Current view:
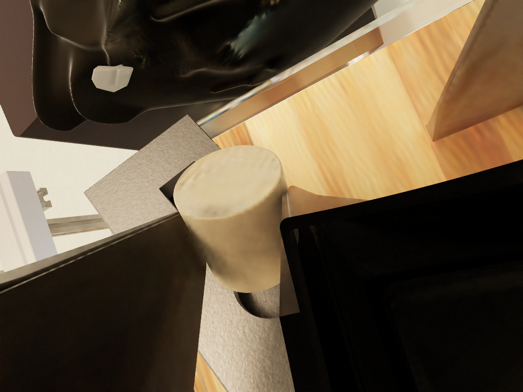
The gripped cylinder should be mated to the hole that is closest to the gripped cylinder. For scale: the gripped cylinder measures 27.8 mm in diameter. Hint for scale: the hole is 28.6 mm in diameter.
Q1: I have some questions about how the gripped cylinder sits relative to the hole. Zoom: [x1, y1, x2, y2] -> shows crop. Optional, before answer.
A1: [150, 130, 380, 360]
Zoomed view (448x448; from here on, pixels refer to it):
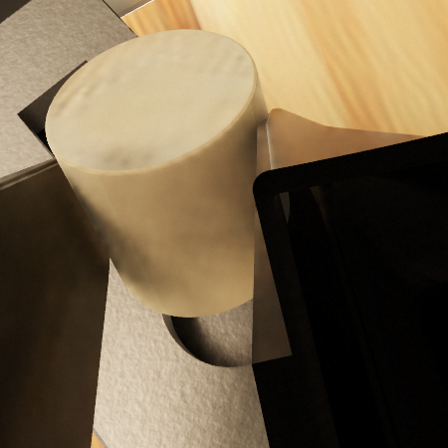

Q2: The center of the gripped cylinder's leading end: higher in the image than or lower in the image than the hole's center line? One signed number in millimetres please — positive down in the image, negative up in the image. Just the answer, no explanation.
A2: -2.8

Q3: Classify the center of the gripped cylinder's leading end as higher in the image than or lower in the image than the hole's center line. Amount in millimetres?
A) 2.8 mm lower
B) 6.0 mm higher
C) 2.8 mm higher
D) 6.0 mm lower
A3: C

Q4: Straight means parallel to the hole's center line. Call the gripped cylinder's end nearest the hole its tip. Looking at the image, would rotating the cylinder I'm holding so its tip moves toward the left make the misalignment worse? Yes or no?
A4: No

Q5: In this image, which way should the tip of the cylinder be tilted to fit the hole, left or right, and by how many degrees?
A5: Left, 9 degrees

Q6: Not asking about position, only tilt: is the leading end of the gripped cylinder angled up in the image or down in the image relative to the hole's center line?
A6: Down
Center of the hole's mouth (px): (229, 293)
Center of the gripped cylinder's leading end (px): (206, 239)
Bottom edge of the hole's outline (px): (229, 367)
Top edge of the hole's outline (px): (228, 224)
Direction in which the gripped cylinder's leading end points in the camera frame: [0.24, 0.73, 0.64]
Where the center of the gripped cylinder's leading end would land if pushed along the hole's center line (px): (225, 279)
